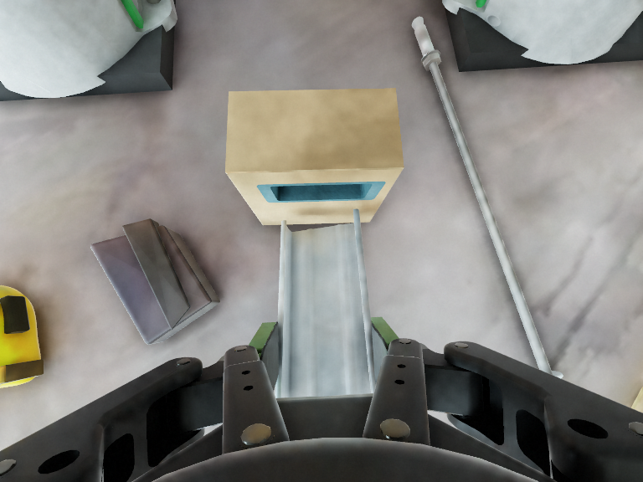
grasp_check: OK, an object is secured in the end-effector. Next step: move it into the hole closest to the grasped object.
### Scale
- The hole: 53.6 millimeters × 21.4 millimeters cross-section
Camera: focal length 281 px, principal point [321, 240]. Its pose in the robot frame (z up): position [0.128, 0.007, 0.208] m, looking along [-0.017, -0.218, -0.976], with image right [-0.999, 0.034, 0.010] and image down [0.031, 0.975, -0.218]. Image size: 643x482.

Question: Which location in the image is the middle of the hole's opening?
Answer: [321, 192]
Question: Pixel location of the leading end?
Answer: [321, 221]
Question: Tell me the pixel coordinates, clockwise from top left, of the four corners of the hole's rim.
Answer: [269, 186], [372, 183], [365, 198], [276, 201]
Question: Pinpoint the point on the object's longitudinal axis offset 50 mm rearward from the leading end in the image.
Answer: [324, 299]
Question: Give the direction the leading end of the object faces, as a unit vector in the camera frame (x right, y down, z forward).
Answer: [-0.03, -0.89, 0.45]
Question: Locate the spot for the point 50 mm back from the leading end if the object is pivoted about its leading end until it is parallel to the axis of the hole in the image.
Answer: [324, 302]
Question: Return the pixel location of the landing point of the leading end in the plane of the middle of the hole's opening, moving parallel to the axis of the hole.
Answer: [321, 207]
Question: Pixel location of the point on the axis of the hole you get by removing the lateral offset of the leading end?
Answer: [321, 208]
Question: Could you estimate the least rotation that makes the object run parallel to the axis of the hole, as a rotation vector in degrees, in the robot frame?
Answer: [-14, 0, 0]
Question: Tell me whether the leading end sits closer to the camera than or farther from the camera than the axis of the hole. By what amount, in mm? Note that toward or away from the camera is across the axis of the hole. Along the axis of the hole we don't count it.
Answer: farther, 24.1 mm
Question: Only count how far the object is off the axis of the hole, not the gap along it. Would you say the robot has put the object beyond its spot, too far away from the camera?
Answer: Yes
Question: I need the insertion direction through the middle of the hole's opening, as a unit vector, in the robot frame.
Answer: [0.00, -1.00, 0.00]
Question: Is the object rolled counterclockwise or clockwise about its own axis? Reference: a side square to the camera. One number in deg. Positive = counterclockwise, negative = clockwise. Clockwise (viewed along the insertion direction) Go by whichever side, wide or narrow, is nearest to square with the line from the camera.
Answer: 13
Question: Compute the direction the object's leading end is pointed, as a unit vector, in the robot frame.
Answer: [0.00, -0.97, -0.25]
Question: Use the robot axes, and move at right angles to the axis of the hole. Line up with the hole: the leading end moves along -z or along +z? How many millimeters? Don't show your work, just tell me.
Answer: +z, 24.1 mm
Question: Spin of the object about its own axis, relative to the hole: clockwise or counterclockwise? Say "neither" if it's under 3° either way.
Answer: counterclockwise
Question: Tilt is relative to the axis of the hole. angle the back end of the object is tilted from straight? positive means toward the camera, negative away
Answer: +14°
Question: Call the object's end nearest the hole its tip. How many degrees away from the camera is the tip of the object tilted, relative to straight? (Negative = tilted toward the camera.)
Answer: 14°
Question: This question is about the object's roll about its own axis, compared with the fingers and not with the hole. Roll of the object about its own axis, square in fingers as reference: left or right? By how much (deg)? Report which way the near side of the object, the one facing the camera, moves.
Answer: left, 13°
